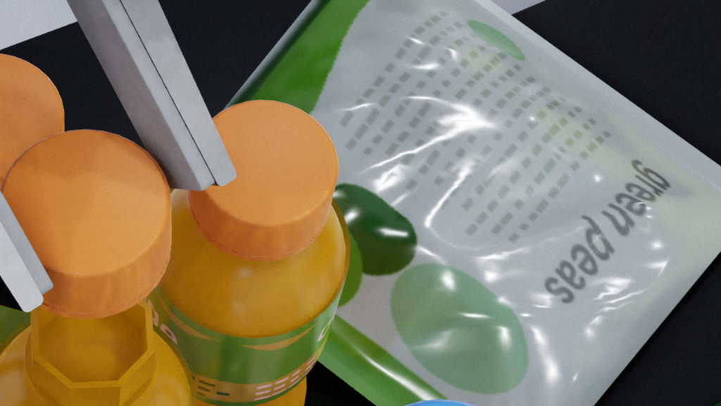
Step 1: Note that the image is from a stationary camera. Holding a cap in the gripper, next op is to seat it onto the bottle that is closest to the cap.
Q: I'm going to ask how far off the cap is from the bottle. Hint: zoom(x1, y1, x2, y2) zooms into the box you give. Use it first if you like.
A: zoom(0, 76, 330, 406)
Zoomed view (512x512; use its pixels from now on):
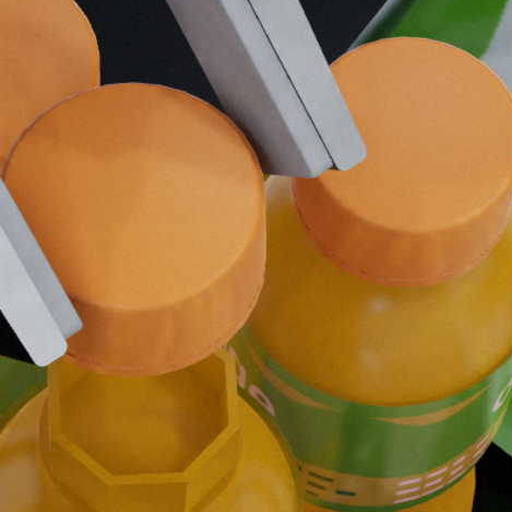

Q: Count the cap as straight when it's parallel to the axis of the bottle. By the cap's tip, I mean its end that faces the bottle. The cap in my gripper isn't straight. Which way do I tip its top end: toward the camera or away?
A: Toward the camera.

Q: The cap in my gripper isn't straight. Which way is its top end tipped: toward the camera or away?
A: Away from the camera.
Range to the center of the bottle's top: 43.1 cm
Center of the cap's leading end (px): (135, 261)

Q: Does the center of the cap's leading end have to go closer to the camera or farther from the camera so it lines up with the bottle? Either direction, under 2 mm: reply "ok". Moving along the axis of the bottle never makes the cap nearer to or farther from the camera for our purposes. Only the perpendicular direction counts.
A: Closer

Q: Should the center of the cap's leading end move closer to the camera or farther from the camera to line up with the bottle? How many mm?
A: 2.4 mm closer

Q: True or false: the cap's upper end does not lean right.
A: true

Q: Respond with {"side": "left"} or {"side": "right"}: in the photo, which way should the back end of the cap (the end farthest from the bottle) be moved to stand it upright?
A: {"side": "right"}
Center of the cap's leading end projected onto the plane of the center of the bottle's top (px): (129, 379)
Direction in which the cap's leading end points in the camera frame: [-0.09, 0.49, 0.87]
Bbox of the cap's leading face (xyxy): [4, 150, 264, 377]
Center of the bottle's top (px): (143, 396)
